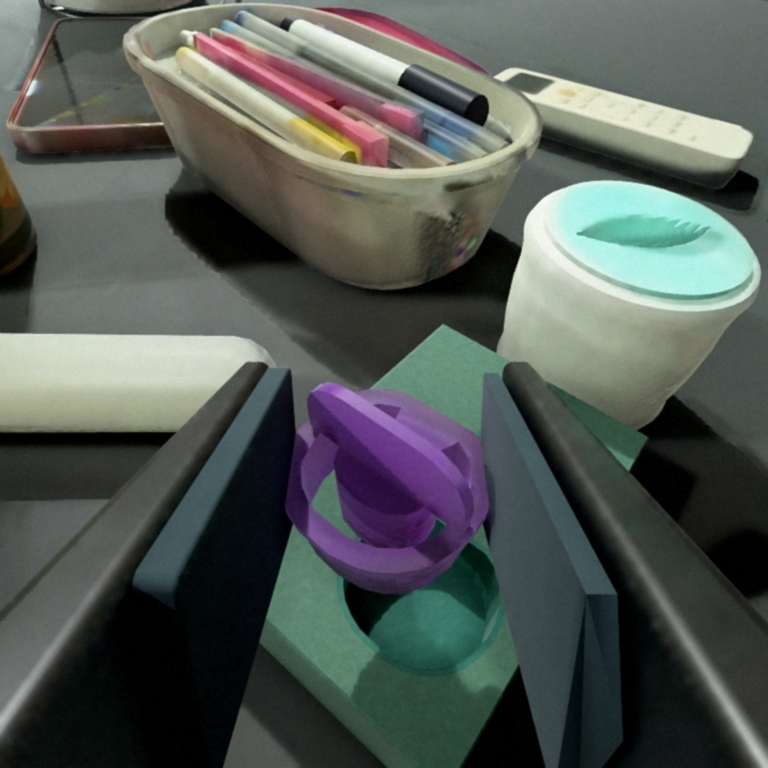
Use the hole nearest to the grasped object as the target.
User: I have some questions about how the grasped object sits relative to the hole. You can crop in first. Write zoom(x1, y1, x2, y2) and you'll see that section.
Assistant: zoom(220, 390, 590, 760)
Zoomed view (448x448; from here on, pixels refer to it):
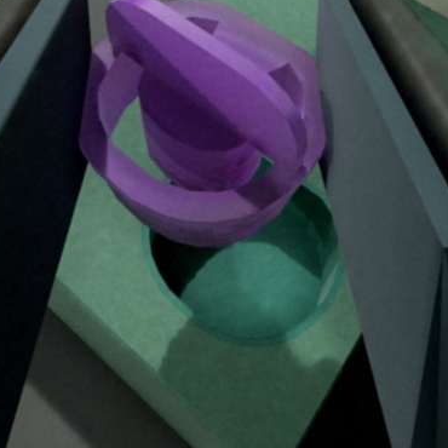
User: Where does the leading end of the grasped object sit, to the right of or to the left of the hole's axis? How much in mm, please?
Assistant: 8.5 mm left
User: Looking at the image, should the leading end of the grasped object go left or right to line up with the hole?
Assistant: Right
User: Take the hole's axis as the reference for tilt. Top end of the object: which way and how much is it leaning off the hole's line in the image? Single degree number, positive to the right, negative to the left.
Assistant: -4°
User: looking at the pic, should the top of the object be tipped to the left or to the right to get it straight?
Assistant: right
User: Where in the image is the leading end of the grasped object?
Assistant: [202, 145]
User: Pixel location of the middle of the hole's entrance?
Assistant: [244, 233]
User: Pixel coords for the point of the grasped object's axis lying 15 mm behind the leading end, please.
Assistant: [200, 78]
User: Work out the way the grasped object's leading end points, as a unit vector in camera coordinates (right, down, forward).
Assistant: [0.01, 0.66, 0.75]
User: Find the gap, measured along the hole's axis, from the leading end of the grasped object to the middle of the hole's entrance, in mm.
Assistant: 27.6
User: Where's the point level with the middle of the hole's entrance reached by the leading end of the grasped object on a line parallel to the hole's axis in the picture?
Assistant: [190, 230]
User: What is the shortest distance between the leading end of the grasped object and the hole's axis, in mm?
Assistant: 8.7
